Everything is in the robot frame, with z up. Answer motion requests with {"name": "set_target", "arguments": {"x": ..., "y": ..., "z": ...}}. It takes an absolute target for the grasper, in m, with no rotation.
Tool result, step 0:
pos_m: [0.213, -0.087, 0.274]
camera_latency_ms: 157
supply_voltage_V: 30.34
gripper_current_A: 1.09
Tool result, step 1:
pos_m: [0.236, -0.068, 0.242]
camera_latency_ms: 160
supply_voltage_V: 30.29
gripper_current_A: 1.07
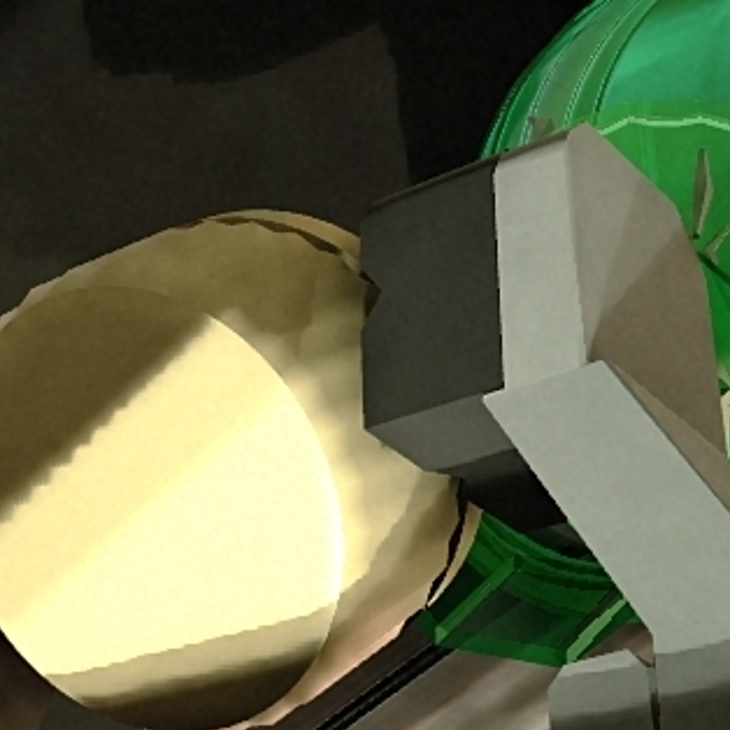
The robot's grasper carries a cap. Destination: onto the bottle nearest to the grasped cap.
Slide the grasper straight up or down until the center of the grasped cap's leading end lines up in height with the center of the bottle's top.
{"name": "set_target", "arguments": {"x": 0.236, "y": -0.068, "z": 0.232}}
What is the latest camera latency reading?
160 ms
